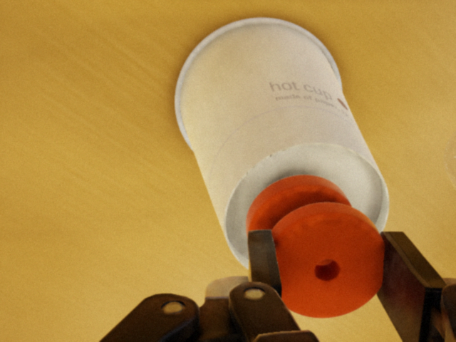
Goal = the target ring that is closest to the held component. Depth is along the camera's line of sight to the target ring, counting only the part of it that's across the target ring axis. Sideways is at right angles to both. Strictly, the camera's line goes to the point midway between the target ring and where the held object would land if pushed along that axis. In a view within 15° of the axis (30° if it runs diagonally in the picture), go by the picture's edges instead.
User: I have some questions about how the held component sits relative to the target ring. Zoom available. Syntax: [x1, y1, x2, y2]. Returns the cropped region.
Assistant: [210, 80, 450, 320]
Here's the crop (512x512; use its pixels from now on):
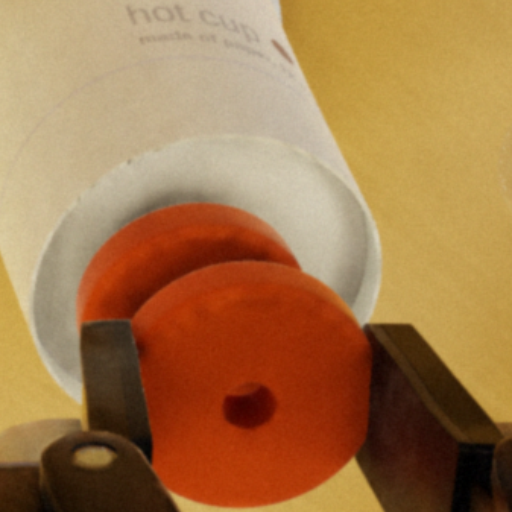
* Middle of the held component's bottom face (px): (237, 368)
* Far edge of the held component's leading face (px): (274, 464)
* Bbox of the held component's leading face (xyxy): [112, 257, 363, 471]
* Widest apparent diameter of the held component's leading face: 253 px
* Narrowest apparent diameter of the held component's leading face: 211 px
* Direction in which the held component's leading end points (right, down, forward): [-0.01, -0.40, 0.92]
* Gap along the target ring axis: 1.19 cm
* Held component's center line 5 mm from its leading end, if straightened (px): (246, 390)
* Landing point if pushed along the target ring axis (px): (218, 322)

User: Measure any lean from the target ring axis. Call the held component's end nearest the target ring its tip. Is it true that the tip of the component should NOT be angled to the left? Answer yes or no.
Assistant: no

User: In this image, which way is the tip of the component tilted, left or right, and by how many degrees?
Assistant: Right, 3 degrees

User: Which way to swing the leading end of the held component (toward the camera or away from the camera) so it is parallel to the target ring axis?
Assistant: Toward

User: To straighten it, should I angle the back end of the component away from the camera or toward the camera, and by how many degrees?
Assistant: Away from the camera, 7 degrees
